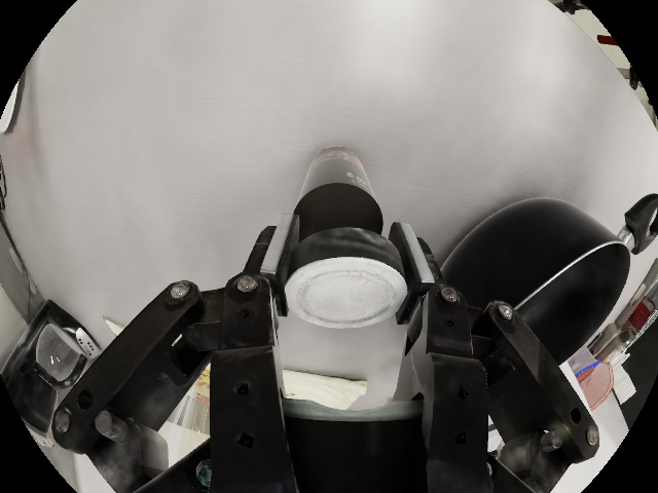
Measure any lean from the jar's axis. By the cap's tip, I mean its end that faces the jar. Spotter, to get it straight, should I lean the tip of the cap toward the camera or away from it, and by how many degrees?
Away from the camera, 11°
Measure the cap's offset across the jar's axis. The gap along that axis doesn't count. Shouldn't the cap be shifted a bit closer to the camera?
Yes
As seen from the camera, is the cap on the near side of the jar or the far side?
far
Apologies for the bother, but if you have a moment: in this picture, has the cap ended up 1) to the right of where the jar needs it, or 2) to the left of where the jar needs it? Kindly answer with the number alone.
1
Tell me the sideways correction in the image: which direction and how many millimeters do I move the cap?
Left, 2.2 mm
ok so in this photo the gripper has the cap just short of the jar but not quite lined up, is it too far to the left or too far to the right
too far to the right
